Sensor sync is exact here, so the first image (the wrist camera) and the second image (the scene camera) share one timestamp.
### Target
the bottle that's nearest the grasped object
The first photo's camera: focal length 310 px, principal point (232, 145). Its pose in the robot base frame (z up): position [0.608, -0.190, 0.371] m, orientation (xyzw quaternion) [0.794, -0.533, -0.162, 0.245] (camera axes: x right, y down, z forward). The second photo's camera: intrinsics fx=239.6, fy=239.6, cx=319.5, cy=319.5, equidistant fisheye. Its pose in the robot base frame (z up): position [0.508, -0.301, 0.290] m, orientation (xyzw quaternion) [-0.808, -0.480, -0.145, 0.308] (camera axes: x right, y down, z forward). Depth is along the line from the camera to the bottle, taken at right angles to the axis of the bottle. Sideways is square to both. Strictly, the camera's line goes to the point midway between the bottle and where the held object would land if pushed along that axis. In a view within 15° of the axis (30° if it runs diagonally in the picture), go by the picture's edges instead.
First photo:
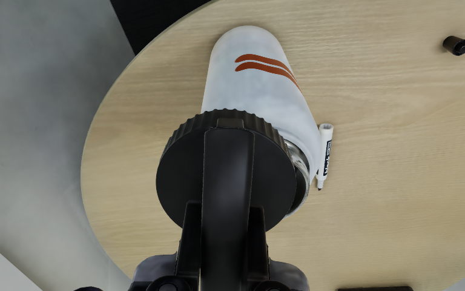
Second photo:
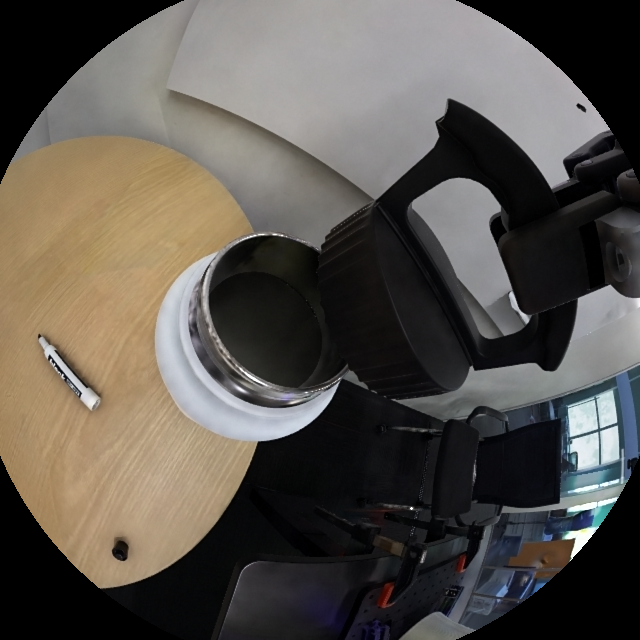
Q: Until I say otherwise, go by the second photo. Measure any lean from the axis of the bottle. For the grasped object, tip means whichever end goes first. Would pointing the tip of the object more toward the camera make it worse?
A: Yes

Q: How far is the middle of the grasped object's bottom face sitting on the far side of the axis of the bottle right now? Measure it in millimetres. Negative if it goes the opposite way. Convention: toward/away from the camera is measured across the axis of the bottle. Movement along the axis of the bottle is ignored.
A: 28.2

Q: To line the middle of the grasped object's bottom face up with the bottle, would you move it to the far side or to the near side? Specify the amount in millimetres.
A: near side, 28.2 mm
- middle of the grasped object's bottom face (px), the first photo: (226, 168)
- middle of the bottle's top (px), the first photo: (262, 192)
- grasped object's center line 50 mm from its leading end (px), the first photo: (223, 232)
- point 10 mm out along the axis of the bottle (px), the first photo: (263, 203)
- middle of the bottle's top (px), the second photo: (294, 301)
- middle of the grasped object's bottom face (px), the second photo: (389, 304)
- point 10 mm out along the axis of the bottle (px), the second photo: (310, 286)
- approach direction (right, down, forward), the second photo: [-0.53, 0.36, 0.77]
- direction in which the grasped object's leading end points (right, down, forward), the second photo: [-0.63, 0.27, 0.73]
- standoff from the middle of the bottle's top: 9.4 mm
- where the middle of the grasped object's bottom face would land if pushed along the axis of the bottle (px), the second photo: (372, 314)
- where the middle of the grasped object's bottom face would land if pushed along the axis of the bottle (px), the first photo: (227, 157)
